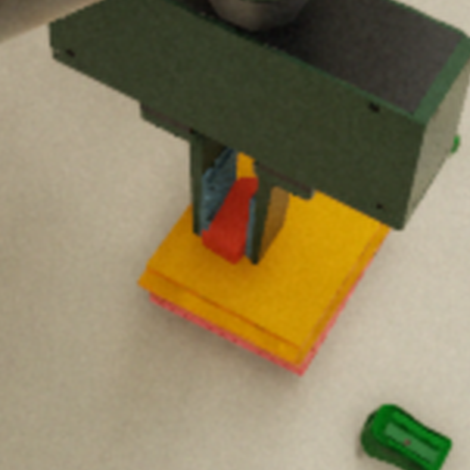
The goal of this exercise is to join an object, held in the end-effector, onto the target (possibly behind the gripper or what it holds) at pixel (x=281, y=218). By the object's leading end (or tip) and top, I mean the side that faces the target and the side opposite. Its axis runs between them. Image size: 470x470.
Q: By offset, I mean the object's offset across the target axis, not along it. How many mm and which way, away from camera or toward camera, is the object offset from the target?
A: 7.4 mm toward the camera.
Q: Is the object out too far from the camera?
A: No
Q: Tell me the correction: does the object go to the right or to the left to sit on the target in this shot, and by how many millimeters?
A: To the right, 16.9 millimeters
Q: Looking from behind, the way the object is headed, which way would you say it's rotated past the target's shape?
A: Clockwise.
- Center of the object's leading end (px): (241, 226)
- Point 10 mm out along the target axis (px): (282, 206)
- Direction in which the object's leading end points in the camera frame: [0.04, 0.48, 0.88]
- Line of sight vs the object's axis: 28°
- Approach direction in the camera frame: [0.00, 0.53, 0.85]
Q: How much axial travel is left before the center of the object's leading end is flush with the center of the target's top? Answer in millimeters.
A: Unclear at this size: roughly 0 to 67 mm. A closer look would settle it.
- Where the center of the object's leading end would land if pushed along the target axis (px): (241, 230)
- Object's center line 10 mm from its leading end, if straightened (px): (242, 213)
